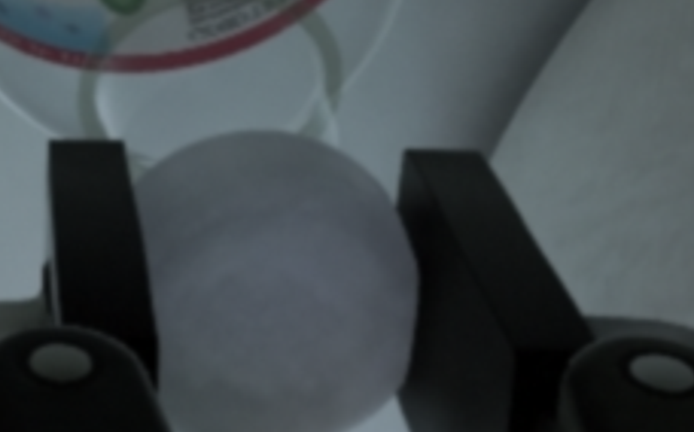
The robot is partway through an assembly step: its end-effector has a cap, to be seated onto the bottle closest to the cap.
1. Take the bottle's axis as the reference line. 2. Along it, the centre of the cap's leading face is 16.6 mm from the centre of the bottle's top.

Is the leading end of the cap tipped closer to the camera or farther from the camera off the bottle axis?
Farther

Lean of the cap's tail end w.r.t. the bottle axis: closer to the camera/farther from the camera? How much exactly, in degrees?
14 deg closer

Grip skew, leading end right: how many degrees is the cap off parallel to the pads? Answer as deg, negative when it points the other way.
0

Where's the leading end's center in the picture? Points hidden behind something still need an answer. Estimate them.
(250, 266)

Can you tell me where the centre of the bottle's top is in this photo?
(226, 155)

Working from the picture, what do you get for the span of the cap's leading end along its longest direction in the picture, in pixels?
310

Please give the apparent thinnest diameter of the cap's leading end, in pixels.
266

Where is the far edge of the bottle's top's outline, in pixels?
(247, 235)

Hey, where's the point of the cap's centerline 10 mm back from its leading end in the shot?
(265, 322)

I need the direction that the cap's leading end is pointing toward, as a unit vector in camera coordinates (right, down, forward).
[0.01, -0.39, 0.92]

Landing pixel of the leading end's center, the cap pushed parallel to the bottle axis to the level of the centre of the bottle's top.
(221, 153)

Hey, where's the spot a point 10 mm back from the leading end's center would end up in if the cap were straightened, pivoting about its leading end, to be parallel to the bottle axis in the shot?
(270, 344)
